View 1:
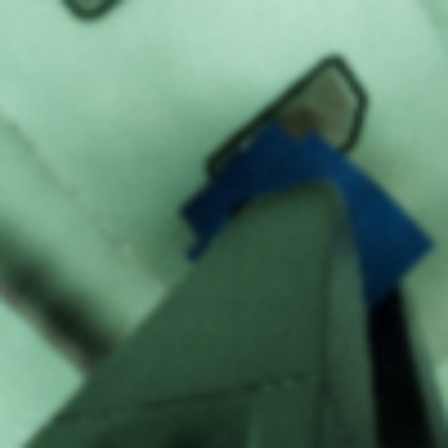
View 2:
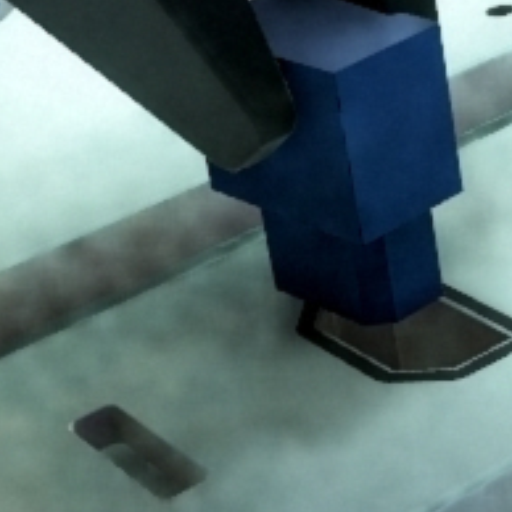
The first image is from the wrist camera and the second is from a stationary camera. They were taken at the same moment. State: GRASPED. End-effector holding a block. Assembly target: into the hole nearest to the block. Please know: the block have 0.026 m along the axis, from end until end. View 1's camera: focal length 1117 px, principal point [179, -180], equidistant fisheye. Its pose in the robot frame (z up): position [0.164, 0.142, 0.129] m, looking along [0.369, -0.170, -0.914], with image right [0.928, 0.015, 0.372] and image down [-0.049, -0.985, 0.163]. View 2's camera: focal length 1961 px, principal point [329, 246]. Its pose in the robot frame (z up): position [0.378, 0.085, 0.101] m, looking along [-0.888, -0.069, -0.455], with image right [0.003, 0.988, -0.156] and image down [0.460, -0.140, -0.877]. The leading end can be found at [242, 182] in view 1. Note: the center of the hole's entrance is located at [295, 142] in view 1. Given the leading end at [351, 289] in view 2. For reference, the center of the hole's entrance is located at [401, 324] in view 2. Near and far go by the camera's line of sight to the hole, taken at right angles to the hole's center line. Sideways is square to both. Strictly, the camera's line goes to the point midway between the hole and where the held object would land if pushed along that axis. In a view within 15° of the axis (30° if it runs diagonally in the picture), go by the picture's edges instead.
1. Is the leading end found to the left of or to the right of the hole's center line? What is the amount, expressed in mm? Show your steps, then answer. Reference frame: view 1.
Leading end at [242, 182], hole at [295, 142]
Gap along the axis ≈ 0.2 mm
Pushed straight in, it lands at [241, 181]
Its miss has a component of 65.5 px left
Scale that way ≈ 7.82 px/mm
Offset = 65.5 / 7.82 = 8.4 mm
So: 8.4 mm left

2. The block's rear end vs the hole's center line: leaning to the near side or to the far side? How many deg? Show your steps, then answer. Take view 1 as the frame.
If it were straight, the block would be seen about 38° from end-on
It's seen about 37° from end-on
Its rear end leans 38 - 37 = 1° to the near side, so its leading end points to the far side
So: 1° to the near side
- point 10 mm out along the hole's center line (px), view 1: [333, 175]
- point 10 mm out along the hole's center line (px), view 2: [384, 225]
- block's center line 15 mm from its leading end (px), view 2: [326, 142]
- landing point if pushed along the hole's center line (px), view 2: [351, 291]
